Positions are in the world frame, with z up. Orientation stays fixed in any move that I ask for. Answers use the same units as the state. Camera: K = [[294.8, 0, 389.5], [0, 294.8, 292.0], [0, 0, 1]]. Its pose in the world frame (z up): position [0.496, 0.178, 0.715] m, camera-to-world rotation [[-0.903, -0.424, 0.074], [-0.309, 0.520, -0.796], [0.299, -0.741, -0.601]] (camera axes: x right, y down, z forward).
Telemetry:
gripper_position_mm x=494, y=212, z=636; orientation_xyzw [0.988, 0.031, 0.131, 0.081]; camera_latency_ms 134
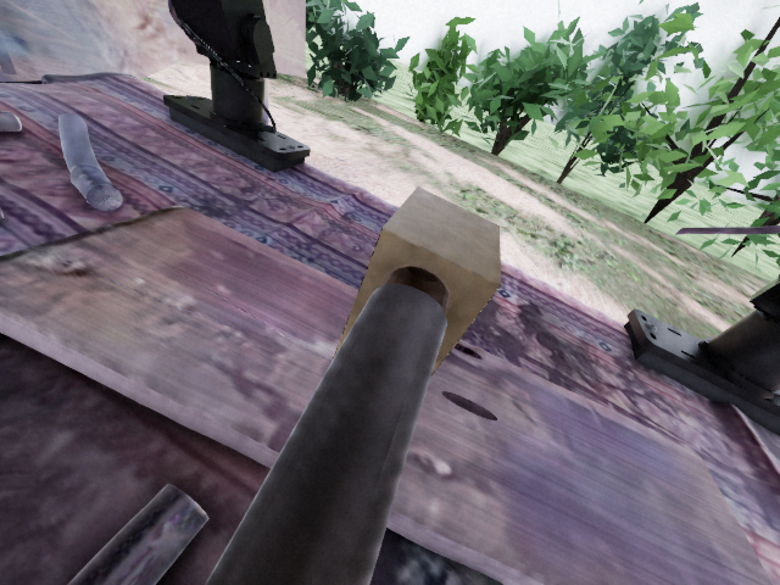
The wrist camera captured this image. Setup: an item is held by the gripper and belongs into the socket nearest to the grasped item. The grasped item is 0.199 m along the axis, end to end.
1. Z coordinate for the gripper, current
636
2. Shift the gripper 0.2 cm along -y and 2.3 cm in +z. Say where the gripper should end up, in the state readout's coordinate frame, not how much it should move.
x=494, y=210, z=659
